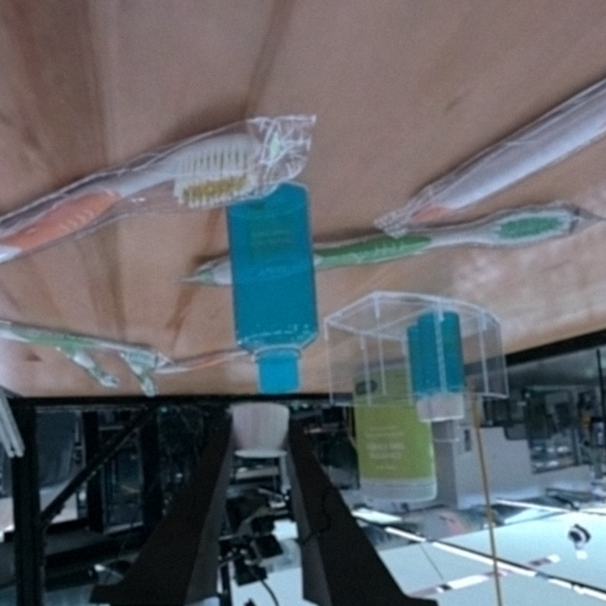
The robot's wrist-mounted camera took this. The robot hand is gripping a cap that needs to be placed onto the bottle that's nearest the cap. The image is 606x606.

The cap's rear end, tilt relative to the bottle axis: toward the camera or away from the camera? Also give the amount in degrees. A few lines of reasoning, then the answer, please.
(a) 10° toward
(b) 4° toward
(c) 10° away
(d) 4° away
If it were straight, the cap would be seen about 85° from end-on
It's seen about 75° from end-on
Its rear end leans 85 - 75 = 10° toward the camera, so its leading end points away from the camera
So: a
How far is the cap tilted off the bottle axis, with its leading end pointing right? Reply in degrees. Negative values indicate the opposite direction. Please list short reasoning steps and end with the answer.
Leading end at (260, 410)
10 mm back along its center line: (260, 434)
If it were straight, that would be at (262, 434)
The difference has a component of 1.3 px left
At about 2.39 px/mm, that's 1.3 / 2.39 = 0.5 mm
Its rear end leans asin(0.5 / 10) = 3° that way, so its leading end points right
So: 3
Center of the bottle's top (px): (279, 390)
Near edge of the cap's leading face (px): (259, 403)
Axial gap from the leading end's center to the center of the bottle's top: 8.5 mm
